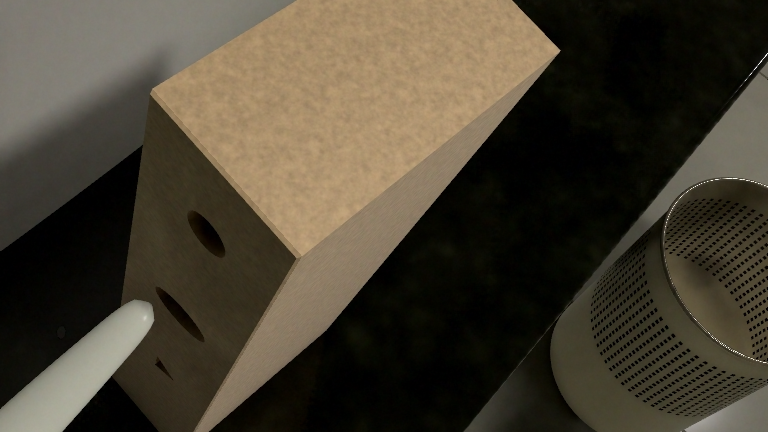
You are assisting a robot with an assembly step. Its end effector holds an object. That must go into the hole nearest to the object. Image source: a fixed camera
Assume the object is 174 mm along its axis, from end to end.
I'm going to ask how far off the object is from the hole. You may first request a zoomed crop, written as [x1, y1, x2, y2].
[30, 162, 300, 432]
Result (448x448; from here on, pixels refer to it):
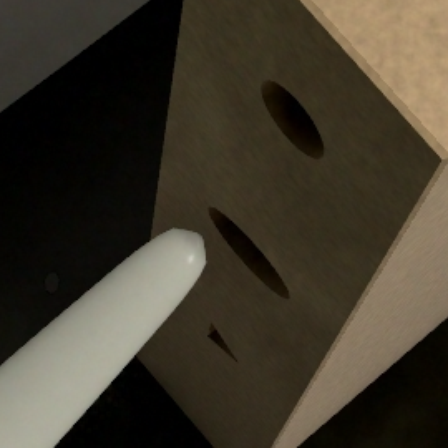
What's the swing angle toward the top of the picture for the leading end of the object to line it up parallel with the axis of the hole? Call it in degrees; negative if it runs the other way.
-7
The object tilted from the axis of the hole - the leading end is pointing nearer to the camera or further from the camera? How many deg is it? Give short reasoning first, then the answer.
If it were straight, the object would be seen about 76° from end-on
It's seen about 103° from end-on
Its tail end leans 103 - 76 = 27° further from the camera, so its leading end points nearer to the camera
So: 27° nearer
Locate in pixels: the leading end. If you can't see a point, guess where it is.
[199, 235]
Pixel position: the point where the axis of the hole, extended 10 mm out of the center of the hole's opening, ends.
[177, 307]
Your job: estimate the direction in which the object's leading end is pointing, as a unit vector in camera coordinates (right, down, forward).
[0.71, -0.70, 0.01]
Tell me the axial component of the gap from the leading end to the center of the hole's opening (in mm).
2.8
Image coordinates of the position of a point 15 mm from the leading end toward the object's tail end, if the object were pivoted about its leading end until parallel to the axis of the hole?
[88, 318]
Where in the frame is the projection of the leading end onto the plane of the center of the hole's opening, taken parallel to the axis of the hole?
[219, 220]
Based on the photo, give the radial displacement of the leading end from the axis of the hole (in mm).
5.1
